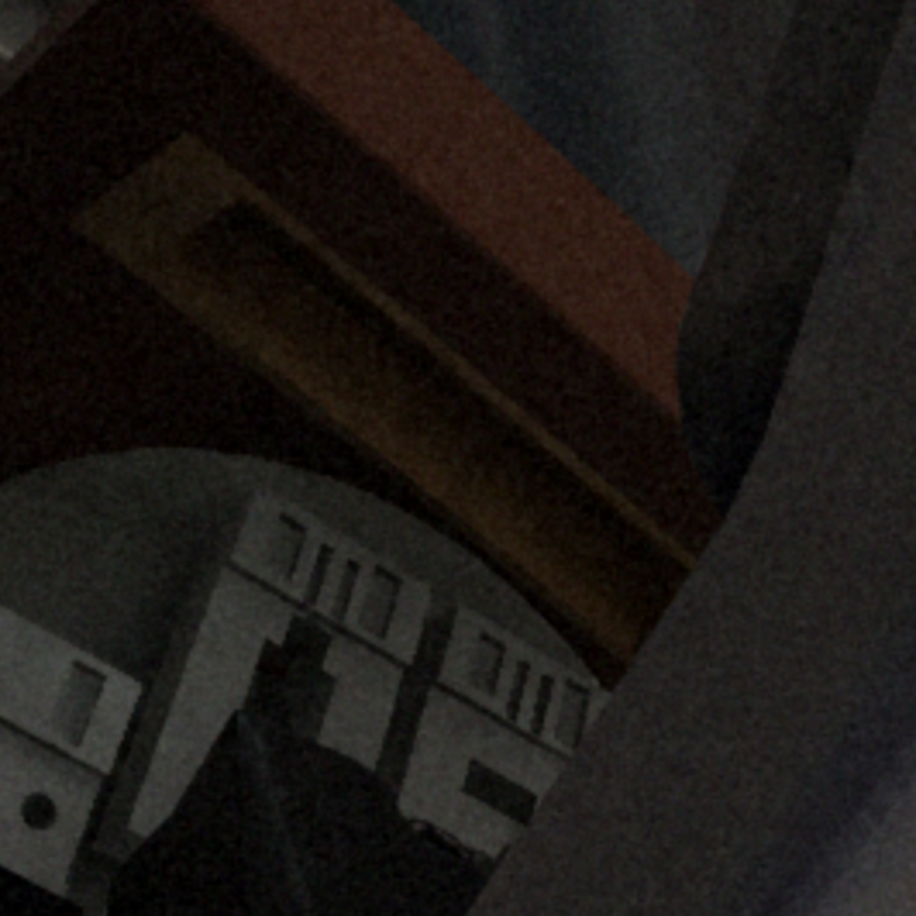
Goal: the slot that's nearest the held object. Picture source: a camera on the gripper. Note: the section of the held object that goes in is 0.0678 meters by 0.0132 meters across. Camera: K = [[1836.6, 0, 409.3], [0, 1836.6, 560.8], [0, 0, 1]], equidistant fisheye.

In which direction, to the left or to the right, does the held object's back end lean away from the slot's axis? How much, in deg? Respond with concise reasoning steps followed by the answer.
Leading end at [397, 545]
20 mm back along its center line: [349, 697]
If it were straight, that would be at [336, 696]
The difference has a component of 12.6 px to the right
At about 9.75 px/mm, that's 12.6 / 9.75 = 1.3 mm
Its back end leans asin(1.3 / 20) = 4° that way, so its leading end points to the left
Final answer: 4° right
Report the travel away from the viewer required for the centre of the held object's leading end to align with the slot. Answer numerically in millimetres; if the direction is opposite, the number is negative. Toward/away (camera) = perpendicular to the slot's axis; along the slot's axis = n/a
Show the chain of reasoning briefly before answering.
Leading end at [397, 545], slot at [456, 447]
Gap along the axis ≈ 4.2 mm
Pushed straight in, it lands at [409, 514]
Its miss has a component of 80.3 px away from the viewer
Scale that way ≈ 5.44 px/mm
Offset = 80.3 / 5.44 = 14.8 mm
Final answer: -14.8
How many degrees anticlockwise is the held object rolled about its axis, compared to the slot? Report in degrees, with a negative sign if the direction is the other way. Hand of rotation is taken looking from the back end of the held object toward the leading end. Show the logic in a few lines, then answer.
Across its leading end, its midline runs from [304, 488] to [486, 599]
Matched to the slot, that would run from [311, 483] to [478, 603]
So it's rolled about 7° anticlockwise
Final answer: 7
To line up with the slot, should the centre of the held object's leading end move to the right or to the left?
right
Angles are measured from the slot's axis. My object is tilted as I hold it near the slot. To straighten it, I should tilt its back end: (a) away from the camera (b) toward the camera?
a
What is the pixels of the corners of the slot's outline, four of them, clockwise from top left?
[143, 265], [240, 192], [744, 618], [631, 655]
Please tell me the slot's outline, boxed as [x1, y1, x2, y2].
[143, 192, 744, 655]
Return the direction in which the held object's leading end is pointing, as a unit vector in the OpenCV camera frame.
[0.24, -0.79, 0.57]
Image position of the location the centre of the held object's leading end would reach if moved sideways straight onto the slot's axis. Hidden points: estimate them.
[444, 478]
